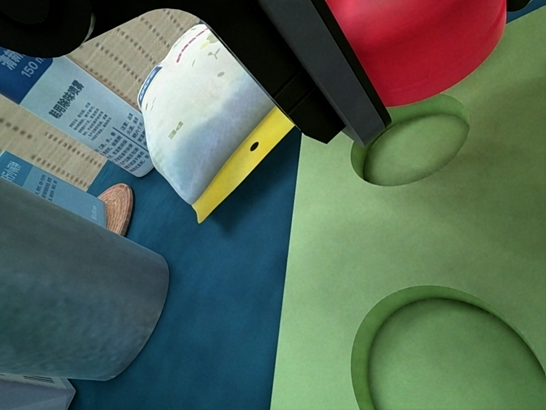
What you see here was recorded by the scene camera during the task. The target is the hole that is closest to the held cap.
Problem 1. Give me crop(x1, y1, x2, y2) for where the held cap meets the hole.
crop(216, 0, 546, 330)
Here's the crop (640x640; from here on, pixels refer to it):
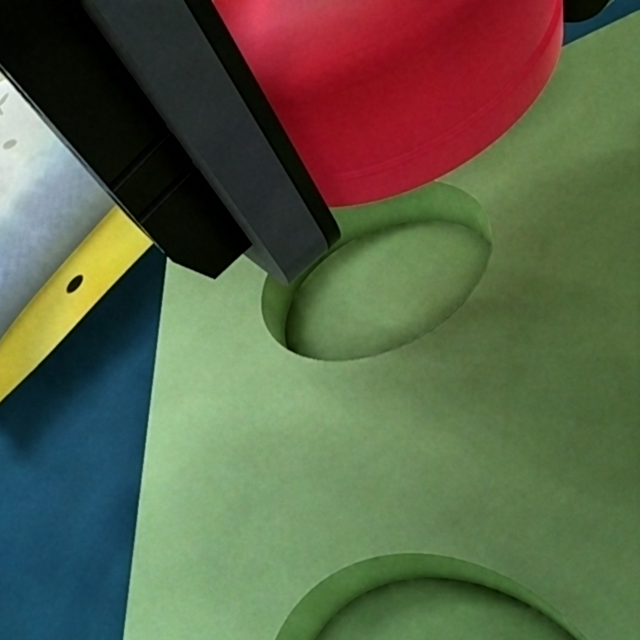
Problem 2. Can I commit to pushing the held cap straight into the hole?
No. Swing the held cap's tail end 3.5 degrees left and 6.3 degrees to the far side, pivoting on its bottom. Shift the held cap 10.1 mm left and 3.8 mm to the far side. Then push it straight in.
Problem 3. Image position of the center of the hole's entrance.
[362, 267]
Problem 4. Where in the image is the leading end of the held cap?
[381, 90]
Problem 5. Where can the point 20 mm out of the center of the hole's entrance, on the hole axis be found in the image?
[308, 168]
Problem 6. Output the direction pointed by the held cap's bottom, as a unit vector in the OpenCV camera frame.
[0.56, 0.42, 0.72]
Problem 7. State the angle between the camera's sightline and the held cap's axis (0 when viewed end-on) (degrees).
51.7
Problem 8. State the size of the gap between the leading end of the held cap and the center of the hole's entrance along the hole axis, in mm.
26.3
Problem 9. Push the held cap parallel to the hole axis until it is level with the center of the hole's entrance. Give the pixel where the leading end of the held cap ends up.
[445, 249]
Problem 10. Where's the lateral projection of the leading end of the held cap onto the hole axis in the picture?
[286, 129]
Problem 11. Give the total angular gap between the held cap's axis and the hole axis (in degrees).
7.2
